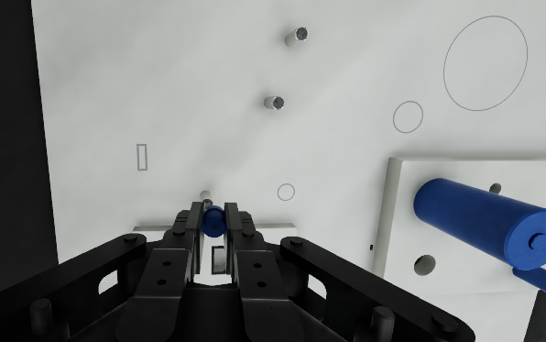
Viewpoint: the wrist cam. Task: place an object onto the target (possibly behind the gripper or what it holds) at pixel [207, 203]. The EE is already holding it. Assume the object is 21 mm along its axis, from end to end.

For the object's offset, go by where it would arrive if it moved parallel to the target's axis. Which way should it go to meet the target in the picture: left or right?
Left
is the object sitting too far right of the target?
yes
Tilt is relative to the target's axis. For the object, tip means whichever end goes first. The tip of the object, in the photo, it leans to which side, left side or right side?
right
